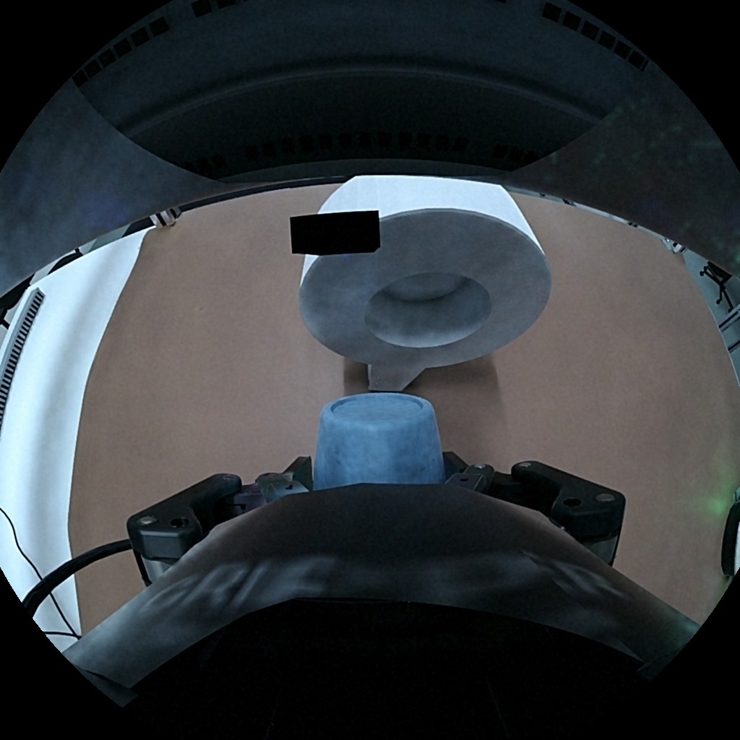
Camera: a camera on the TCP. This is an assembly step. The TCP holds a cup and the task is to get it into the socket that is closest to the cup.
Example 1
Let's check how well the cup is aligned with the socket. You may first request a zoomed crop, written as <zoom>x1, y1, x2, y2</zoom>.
<zoom>100, 150, 500, 550</zoom>
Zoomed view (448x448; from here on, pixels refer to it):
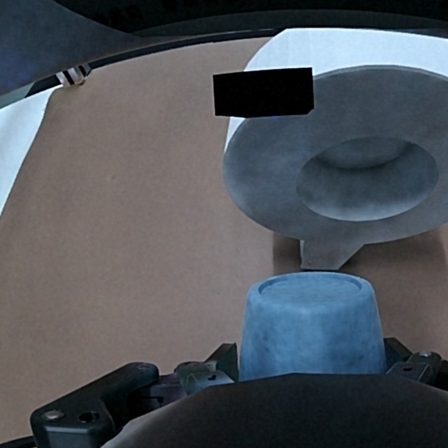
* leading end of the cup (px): (310, 285)
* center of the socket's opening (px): (368, 186)
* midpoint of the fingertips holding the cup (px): (311, 360)
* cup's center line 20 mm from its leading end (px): (311, 329)
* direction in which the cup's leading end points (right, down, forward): [-0.04, -0.99, -0.16]
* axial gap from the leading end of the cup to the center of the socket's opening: 49 mm
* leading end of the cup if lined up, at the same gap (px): (380, 283)
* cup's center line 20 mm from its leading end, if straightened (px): (311, 333)
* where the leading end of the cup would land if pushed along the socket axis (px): (307, 187)
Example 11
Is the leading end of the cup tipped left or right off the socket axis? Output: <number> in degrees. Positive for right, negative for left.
3
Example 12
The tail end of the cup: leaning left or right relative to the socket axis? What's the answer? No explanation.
left
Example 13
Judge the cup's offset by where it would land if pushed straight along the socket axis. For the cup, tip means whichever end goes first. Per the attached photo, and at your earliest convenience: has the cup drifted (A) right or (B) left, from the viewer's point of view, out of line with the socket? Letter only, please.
B
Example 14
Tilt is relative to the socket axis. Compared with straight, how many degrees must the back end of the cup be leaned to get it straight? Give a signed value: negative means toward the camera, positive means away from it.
-34°
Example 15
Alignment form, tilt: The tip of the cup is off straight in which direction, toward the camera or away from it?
The tip is off straight by 34° toward the camera.
